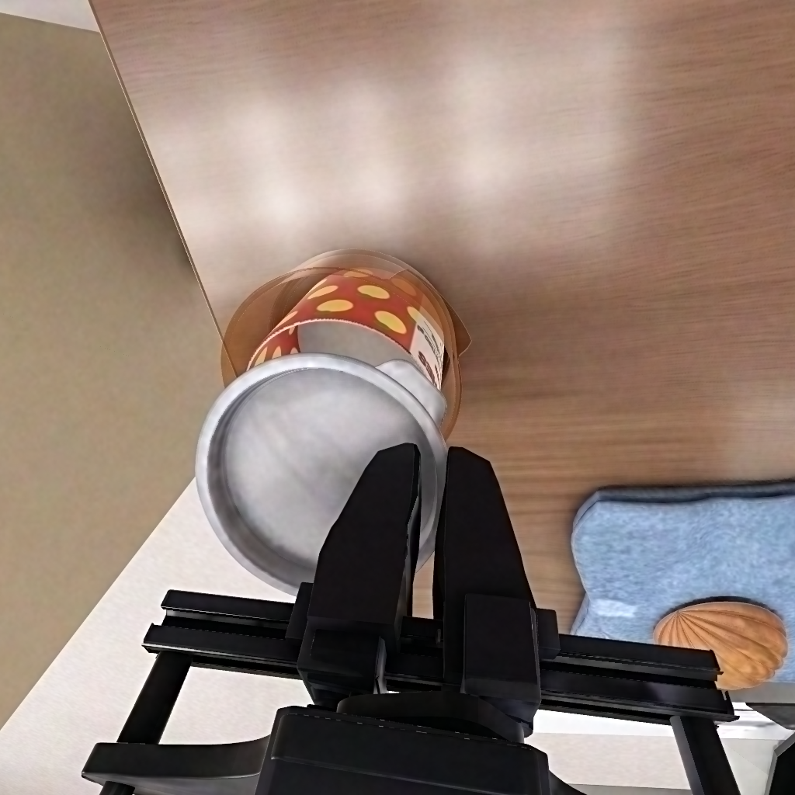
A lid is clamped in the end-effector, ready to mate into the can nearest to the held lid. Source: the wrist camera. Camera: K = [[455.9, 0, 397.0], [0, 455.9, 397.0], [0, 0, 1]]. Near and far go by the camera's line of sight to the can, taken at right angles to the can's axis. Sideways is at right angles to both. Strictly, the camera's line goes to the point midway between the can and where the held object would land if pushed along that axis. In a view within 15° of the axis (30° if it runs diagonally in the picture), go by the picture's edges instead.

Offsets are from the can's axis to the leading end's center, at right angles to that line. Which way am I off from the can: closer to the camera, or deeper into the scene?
Deeper into the scene.

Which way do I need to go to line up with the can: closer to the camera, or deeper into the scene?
Closer to the camera.

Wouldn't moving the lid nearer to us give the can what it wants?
Yes

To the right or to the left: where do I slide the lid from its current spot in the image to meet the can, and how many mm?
To the left, 4.3 mm

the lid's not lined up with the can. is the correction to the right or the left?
to the left

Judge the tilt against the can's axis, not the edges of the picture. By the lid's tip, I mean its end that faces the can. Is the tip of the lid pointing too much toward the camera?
No

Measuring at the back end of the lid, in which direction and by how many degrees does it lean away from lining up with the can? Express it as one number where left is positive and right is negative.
+7°

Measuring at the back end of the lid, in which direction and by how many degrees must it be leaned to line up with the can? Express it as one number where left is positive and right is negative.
-7°
